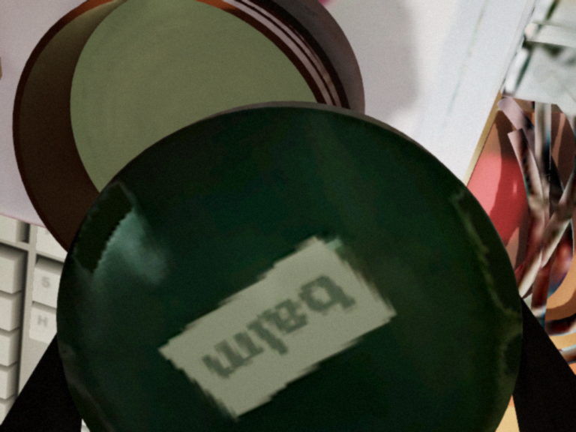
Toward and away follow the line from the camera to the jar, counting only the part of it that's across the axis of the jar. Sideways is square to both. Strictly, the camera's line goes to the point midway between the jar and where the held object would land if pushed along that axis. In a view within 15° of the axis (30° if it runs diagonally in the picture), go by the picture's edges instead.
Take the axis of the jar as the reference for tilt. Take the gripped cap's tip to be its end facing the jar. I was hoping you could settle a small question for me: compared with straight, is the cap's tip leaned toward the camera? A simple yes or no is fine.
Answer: No
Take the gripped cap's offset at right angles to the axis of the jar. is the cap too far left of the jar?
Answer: no
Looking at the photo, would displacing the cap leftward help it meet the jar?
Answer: Yes
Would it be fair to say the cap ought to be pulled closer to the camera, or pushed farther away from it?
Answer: pulled
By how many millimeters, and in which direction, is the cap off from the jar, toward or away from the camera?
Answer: 4.7 mm away from the camera
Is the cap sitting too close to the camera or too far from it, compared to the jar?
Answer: Too far
